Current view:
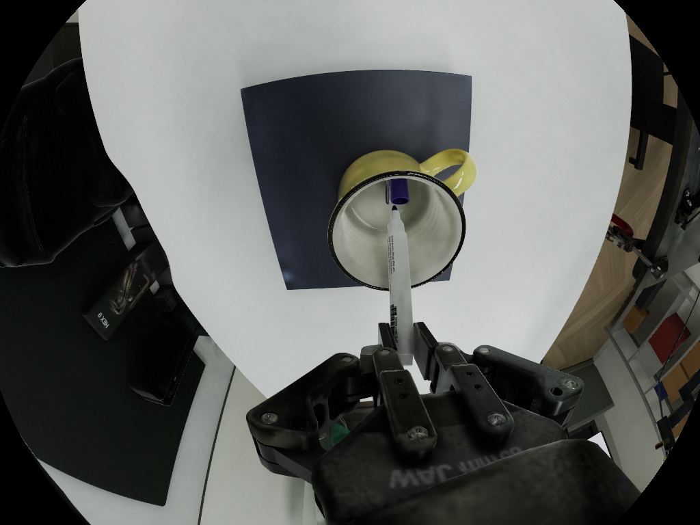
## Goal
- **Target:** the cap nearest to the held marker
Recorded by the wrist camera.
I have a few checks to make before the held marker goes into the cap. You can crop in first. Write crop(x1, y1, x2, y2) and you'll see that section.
crop(340, 160, 440, 260)
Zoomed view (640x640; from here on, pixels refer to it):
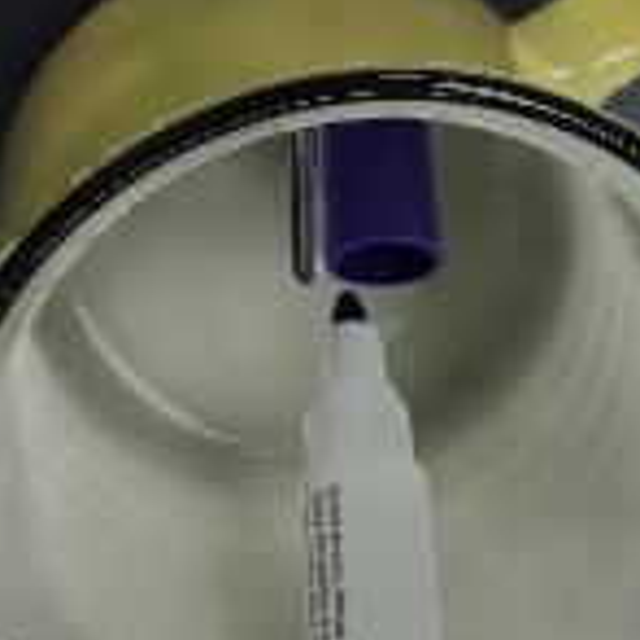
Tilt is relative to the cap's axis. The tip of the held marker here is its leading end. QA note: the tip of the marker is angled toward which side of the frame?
Left
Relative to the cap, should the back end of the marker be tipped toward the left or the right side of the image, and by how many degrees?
Toward the left side, 2 degrees
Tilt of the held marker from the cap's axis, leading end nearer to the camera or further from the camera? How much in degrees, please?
further, 15°
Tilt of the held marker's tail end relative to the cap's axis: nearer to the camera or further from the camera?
nearer
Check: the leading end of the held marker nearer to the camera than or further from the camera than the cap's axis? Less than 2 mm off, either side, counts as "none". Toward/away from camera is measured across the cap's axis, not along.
nearer
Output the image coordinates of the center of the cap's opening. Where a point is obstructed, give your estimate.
(384, 264)
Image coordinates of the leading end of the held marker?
(346, 291)
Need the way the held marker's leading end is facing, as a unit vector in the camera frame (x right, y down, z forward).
[0.03, -0.90, 0.44]
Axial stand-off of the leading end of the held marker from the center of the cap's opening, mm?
5 mm
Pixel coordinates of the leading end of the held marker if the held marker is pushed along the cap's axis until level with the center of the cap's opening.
(344, 256)
